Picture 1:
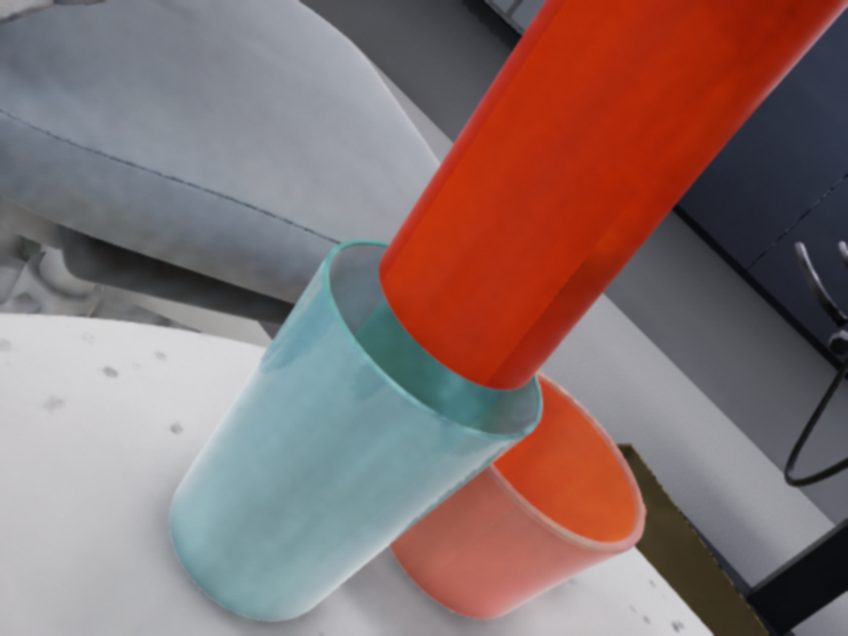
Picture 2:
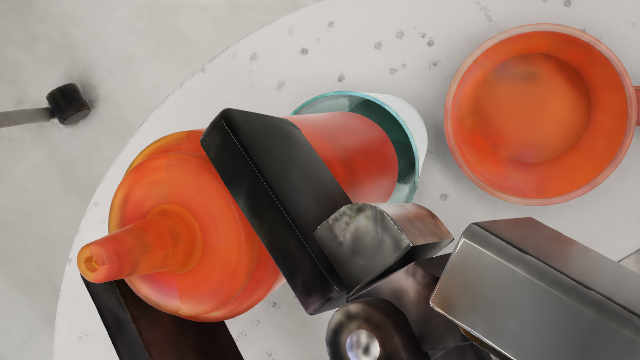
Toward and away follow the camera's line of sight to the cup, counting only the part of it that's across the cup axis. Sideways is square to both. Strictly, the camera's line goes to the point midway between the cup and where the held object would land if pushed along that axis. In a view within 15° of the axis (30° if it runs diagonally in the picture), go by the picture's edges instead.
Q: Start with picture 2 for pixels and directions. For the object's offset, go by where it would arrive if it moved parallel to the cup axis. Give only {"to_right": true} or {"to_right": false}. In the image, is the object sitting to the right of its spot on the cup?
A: {"to_right": true}
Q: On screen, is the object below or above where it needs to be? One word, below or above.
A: above
